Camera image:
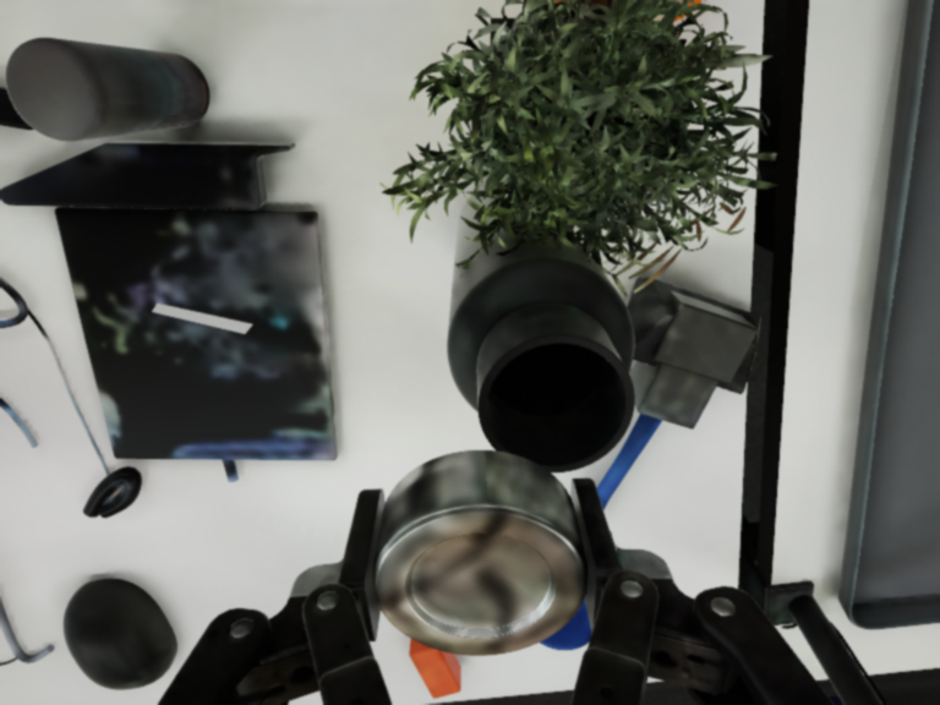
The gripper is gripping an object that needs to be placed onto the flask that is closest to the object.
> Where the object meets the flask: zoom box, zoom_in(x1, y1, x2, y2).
zoom_in(250, 125, 830, 705)
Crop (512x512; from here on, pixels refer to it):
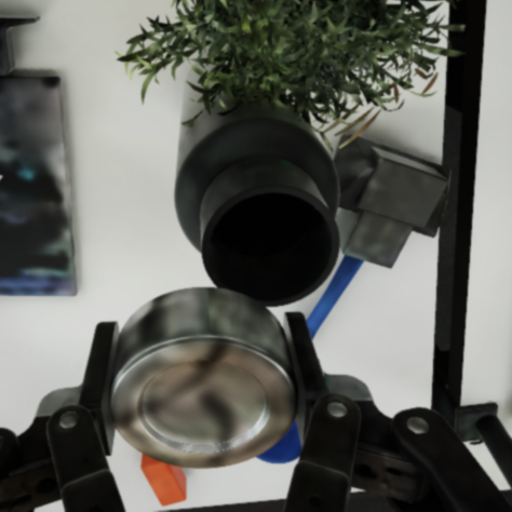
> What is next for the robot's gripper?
Swing the object's tail end 6° toward the camera, pivoting on its leading end. Move the object 28.2 mm right and 22.8 mm toward the camera. Then guide it straight on.
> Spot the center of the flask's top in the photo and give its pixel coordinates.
(270, 249)
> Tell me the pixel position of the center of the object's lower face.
(202, 354)
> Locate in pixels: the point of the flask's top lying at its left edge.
(201, 258)
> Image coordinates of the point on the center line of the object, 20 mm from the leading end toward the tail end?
(203, 402)
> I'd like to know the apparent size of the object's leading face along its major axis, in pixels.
171 px
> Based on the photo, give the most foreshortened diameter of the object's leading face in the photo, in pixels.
127 px
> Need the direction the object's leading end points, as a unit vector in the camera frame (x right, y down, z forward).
[-0.01, -0.48, 0.88]
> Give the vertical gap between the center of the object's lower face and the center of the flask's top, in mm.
23.8 mm
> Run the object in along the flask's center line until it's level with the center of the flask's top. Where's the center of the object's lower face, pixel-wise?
(201, 312)
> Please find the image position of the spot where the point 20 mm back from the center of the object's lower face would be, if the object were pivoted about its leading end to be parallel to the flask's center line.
(203, 397)
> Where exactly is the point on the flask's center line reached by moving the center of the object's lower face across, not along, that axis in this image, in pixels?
(280, 285)
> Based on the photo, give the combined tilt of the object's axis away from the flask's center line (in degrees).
6°
